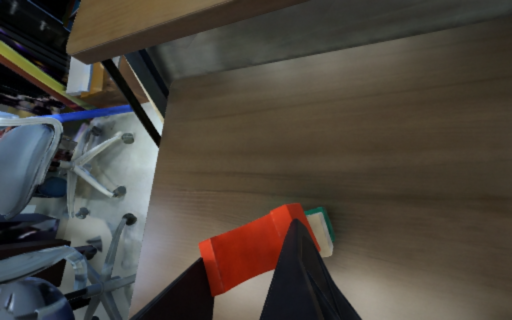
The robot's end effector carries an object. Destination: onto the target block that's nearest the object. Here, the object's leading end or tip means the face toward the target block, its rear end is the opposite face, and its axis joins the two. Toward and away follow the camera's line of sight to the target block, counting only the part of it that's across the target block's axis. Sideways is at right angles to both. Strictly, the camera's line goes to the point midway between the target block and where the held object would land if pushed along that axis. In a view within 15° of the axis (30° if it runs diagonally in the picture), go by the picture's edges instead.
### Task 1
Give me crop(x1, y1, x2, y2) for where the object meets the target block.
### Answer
crop(210, 140, 380, 310)
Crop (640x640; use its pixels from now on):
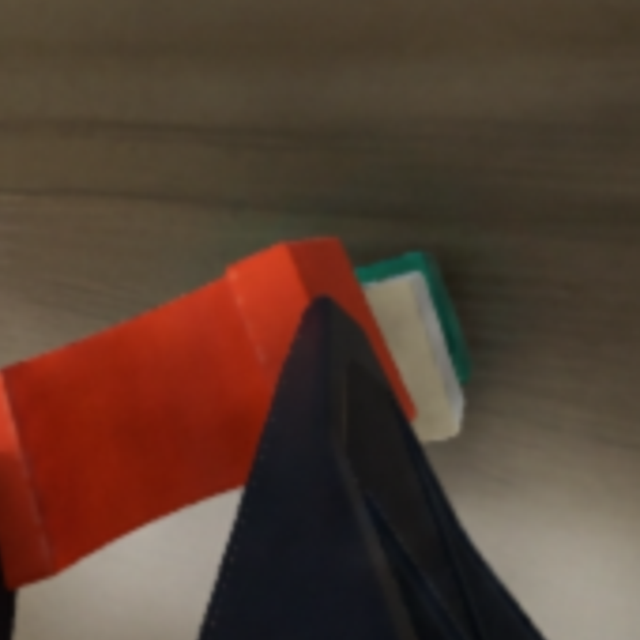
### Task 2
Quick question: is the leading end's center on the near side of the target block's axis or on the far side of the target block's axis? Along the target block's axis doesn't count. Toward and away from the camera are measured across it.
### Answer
Far side
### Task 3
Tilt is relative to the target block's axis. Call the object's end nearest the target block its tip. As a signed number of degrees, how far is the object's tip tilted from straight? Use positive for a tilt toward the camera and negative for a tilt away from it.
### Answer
+4°
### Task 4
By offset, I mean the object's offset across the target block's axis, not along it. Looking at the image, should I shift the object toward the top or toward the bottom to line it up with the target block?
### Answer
Shift it toward the bottom of the image.
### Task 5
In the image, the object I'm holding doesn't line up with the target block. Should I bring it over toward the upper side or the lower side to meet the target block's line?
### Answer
lower
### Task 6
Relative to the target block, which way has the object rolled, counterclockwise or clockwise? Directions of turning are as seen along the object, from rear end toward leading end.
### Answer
Counterclockwise
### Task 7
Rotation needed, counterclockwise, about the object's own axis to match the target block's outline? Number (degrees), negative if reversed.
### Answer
-7
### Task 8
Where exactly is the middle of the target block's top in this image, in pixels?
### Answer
[280, 387]
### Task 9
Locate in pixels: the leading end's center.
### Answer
[217, 383]
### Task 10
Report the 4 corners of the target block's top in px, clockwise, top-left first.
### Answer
[127, 345], [409, 272], [463, 437], [158, 495]
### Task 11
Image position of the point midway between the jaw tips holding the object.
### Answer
[142, 388]
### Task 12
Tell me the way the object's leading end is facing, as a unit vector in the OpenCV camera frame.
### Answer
[0.44, 0.17, 0.88]
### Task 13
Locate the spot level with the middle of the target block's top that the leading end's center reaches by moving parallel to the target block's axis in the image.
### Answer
[260, 365]
